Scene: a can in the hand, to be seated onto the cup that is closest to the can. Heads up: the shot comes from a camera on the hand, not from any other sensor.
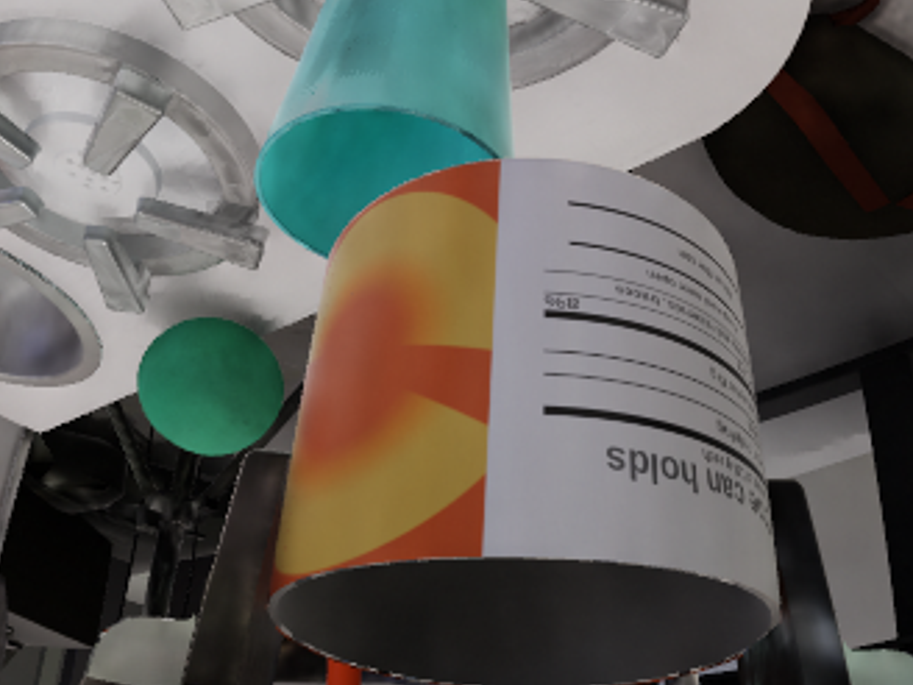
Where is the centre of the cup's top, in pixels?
(384, 200)
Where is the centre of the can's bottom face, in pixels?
(530, 298)
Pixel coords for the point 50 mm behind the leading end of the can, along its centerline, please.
(524, 605)
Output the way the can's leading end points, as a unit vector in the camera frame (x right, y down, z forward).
[0.05, -0.72, 0.69]
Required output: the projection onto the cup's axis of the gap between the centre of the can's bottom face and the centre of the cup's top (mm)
24 mm
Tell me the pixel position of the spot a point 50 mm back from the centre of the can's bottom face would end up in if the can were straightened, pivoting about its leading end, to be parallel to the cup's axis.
(517, 611)
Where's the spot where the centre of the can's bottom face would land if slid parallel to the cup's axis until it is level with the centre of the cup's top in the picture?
(534, 183)
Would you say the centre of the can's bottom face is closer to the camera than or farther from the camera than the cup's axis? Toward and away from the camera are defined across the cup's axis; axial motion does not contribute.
Closer
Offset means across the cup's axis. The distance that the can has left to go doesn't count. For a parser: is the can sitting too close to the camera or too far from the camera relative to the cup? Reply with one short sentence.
It is too close to the camera.
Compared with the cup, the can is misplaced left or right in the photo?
Right
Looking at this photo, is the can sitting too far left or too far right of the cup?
It's sitting too far right.
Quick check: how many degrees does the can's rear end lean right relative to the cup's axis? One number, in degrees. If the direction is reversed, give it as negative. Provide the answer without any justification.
0
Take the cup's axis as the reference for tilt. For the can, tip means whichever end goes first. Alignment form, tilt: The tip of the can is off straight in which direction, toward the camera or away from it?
The tip is off straight by 4° away from the camera.
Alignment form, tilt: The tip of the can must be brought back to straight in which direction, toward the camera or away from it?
The tip must be brought back 4° toward the camera.
